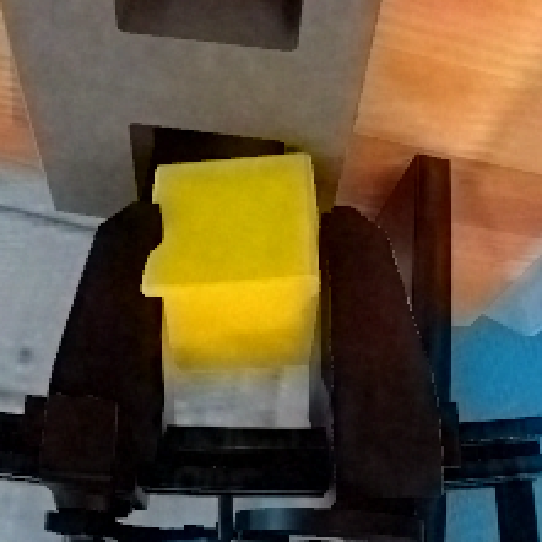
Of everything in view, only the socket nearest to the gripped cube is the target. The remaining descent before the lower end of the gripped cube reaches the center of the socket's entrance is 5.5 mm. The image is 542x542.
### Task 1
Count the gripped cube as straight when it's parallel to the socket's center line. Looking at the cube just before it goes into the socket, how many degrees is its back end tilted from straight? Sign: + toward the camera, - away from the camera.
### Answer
+8°
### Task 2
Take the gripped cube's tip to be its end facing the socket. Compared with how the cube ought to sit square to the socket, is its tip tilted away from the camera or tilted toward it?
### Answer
Away from the camera
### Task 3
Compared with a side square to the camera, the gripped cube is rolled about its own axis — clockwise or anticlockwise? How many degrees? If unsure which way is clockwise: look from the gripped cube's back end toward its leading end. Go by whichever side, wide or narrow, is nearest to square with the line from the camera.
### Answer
anticlockwise, 9°
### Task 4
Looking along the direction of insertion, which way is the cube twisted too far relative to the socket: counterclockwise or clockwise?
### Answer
counterclockwise
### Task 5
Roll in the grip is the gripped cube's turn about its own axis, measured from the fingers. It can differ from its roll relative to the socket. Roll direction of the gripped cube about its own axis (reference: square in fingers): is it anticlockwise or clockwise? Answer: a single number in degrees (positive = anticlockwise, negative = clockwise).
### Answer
9
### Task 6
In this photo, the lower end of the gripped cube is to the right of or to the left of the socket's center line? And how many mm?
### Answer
right, 8 mm
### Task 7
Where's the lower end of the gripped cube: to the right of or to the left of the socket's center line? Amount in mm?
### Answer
right, 8 mm
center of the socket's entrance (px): (206, 178)
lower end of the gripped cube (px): (243, 207)
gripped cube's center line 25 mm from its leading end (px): (241, 316)
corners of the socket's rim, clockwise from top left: (127, 122), (286, 141), (275, 226), (139, 209)
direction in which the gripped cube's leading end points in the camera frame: [-0.02, -0.64, 0.77]
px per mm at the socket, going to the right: 5.1
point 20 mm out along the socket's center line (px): (190, 266)
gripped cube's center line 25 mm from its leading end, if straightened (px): (225, 324)
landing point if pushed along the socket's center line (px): (246, 183)
